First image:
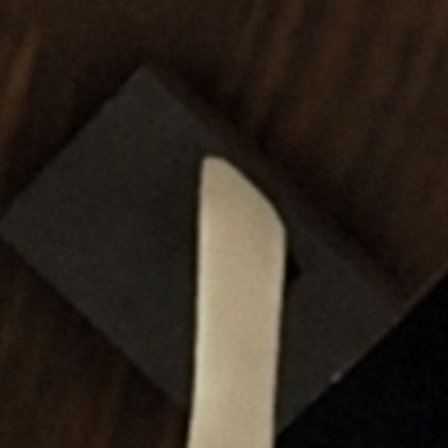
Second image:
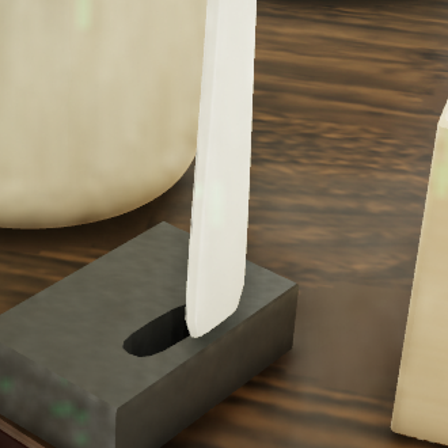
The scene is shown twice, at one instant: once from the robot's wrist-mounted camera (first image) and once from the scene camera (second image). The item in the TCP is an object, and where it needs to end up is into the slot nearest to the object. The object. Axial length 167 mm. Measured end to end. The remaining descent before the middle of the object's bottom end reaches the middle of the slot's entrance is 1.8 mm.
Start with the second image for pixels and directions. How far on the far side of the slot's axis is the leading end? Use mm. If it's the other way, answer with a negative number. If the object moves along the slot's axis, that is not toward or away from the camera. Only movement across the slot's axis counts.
1.1
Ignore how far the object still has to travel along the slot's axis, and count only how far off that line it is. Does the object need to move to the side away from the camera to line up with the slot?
No
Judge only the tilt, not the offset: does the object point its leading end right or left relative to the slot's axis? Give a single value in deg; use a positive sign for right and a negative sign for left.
1
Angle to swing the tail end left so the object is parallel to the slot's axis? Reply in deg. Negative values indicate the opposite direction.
-1
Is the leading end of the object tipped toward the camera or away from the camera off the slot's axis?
away
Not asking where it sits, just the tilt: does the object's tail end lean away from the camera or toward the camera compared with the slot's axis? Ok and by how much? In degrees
toward, 5°
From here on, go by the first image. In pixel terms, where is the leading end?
(244, 190)
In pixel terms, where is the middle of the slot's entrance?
(246, 243)
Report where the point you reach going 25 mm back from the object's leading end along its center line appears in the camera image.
(242, 230)
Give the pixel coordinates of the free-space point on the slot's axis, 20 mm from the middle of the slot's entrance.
(231, 274)
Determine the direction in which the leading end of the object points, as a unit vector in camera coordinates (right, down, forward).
[0.07, -0.21, 0.97]
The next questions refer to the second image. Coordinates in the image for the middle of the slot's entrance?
(168, 329)
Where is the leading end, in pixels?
(214, 320)
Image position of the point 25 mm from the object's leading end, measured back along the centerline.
(220, 203)
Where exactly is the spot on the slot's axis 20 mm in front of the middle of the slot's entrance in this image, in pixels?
(174, 230)
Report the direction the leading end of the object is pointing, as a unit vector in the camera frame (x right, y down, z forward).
[-0.05, 0.82, 0.57]
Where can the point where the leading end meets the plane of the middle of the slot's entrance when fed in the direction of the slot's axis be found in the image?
(213, 328)
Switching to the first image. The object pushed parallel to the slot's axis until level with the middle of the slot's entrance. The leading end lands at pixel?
(245, 188)
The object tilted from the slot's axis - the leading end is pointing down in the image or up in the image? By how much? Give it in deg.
up, 1°
